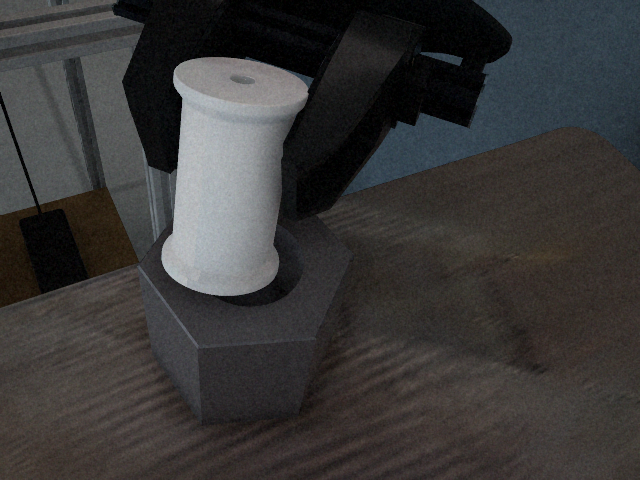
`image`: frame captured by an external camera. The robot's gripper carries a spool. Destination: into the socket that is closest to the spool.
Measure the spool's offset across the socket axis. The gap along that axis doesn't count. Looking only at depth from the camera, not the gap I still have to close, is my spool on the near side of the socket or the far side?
It's on the near side.
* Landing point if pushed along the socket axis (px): (220, 282)
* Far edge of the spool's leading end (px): (221, 230)
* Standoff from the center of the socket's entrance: 10.0 mm
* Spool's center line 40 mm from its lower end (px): (238, 117)

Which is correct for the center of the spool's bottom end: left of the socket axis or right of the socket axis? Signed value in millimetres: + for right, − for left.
-7.6
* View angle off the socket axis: 36 deg
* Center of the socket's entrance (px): (249, 259)
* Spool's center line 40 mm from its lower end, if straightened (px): (220, 150)
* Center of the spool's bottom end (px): (220, 260)

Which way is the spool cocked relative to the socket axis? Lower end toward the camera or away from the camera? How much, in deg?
Toward, 20 deg

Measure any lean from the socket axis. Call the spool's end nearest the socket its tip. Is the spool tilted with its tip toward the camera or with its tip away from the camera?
It's tilted 20° with its tip toward the camera.
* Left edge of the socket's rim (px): (193, 258)
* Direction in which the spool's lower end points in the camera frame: [-0.18, 0.84, 0.52]
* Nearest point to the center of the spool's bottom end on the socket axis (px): (250, 237)
